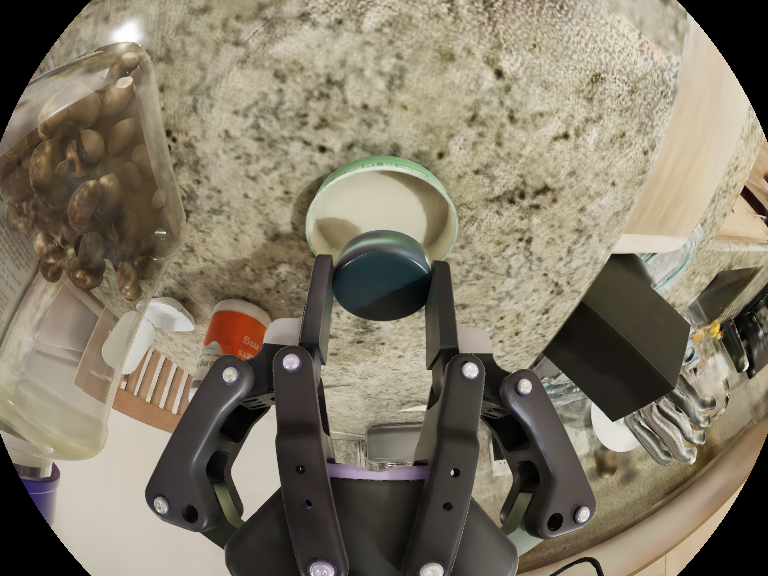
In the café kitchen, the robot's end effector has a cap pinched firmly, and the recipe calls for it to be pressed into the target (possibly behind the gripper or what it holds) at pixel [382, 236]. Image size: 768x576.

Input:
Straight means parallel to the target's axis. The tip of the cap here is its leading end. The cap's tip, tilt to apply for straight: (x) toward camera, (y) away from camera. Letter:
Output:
x

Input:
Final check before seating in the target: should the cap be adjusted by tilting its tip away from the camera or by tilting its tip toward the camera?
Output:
It should be adjusted by tilting its tip 6° toward the camera.

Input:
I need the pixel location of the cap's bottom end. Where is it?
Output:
(382, 268)

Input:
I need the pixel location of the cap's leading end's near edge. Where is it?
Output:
(381, 228)

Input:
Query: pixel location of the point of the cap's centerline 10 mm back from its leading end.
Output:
(382, 285)

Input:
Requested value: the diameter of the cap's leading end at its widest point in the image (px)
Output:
95

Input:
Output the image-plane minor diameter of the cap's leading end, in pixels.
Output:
71

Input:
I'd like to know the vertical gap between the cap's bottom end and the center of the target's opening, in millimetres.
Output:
20.9

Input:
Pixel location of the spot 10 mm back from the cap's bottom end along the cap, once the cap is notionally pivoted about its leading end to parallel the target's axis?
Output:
(382, 287)

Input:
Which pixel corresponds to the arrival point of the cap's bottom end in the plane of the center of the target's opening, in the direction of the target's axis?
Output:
(381, 236)
